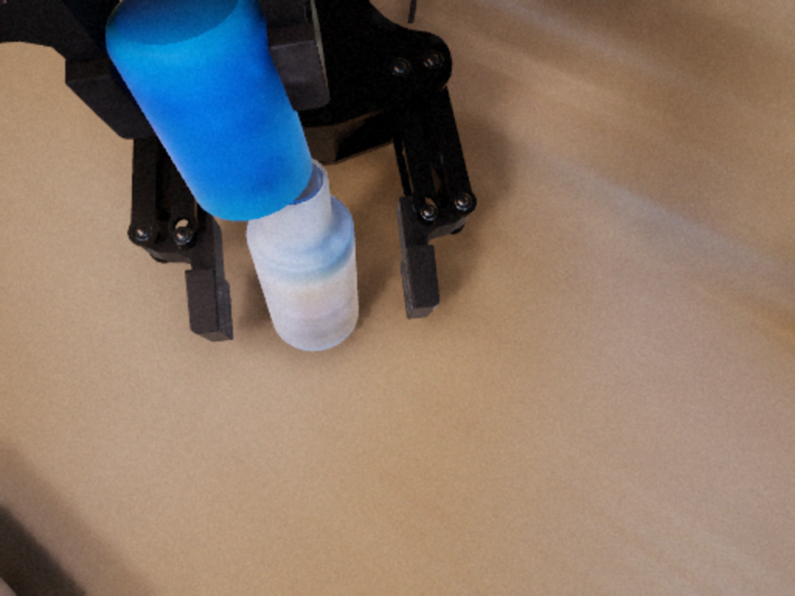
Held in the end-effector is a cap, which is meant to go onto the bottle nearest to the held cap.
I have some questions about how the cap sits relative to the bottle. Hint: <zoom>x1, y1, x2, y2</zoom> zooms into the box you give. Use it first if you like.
<zoom>80, 0, 410, 330</zoom>
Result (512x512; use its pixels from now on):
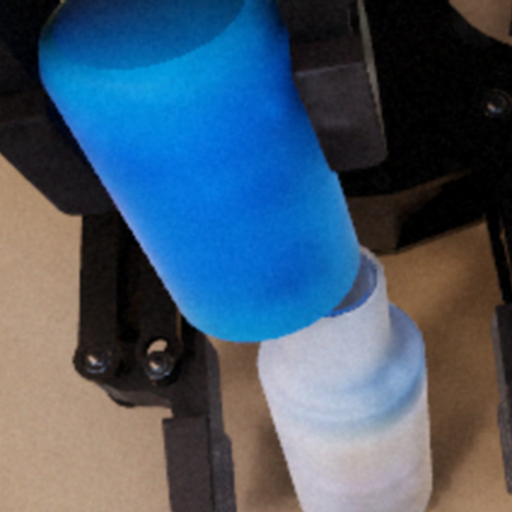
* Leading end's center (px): (267, 268)
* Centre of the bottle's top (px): (328, 279)
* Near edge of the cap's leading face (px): (280, 337)
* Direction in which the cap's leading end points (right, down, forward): [0.10, 0.52, 0.85]
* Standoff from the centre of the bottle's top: 0.3 cm
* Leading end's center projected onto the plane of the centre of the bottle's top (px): (271, 285)
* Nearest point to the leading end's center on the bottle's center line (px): (325, 262)
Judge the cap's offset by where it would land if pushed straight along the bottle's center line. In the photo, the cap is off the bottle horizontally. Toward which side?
The left side
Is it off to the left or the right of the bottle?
left
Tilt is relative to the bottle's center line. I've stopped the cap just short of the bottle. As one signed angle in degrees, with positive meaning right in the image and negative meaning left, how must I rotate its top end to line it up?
7.3°
